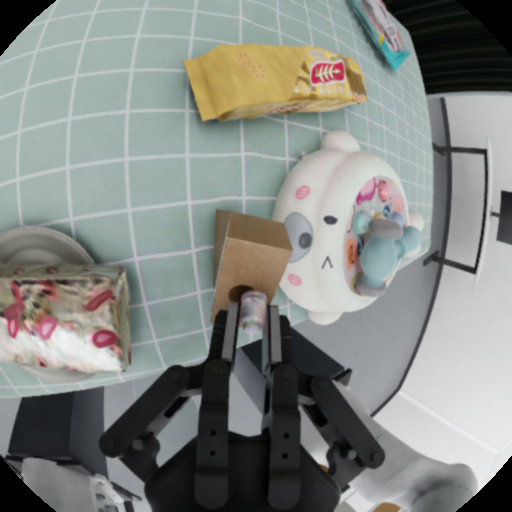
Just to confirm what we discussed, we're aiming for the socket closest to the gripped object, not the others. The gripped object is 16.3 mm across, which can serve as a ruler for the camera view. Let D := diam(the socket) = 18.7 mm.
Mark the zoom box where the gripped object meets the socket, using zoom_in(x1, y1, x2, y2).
zoom_in(210, 260, 310, 360)
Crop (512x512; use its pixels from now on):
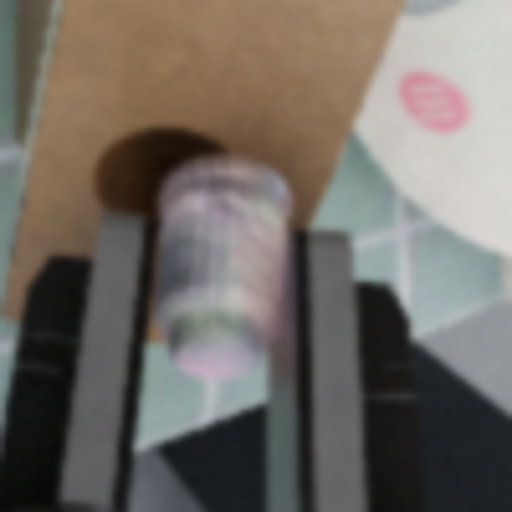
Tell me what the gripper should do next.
Tilt the gripped object's rear end 4° right and 5° toward the camera, pivoting on its leading end. Move the gripped object 7.3 mm left. Then slide it straight in.
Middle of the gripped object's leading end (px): (224, 195)
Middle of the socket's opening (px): (166, 182)
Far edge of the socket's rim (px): (168, 233)
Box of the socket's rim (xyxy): [93, 127, 240, 233]
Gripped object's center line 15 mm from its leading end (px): (219, 292)
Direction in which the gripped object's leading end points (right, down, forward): [0.04, -0.62, 0.78]
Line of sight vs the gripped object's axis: 49°
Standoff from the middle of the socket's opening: 3.1 mm
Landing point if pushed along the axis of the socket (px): (224, 178)
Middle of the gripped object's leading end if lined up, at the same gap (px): (166, 199)
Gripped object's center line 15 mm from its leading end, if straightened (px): (228, 286)
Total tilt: 6°
